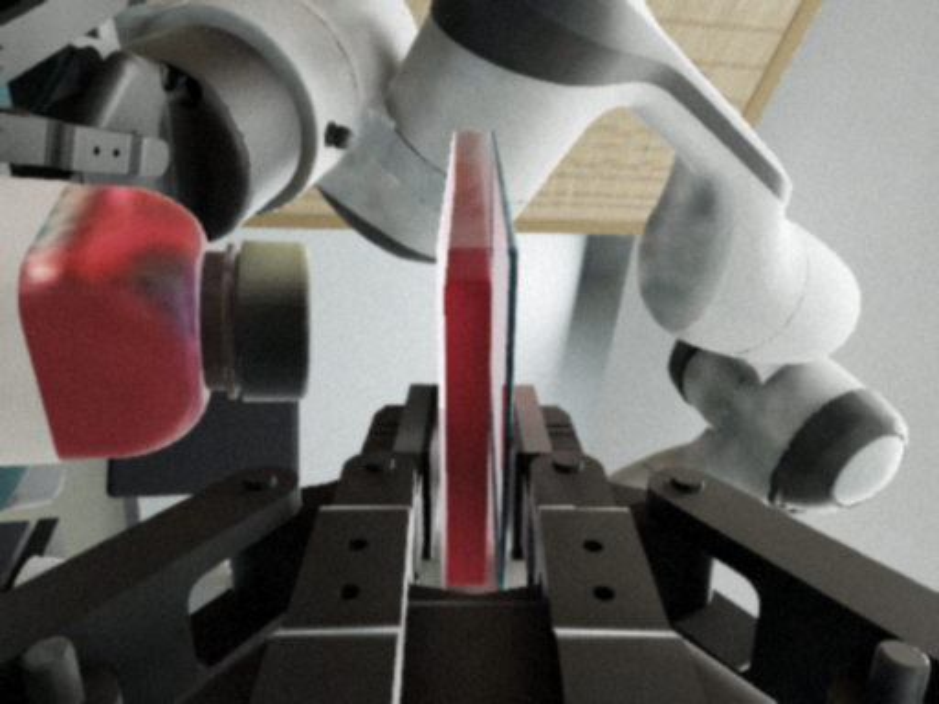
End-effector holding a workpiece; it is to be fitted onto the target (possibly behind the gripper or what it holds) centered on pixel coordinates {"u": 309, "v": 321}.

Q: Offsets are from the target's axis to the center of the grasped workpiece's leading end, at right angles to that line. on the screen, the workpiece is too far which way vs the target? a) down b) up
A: a
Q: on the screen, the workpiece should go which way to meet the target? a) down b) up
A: b
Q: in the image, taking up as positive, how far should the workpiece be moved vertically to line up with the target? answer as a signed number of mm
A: +2 mm
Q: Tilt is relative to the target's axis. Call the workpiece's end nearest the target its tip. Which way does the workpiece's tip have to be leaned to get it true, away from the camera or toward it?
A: Toward
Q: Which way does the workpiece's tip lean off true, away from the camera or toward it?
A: Away
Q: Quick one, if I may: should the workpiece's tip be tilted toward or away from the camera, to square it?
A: Toward
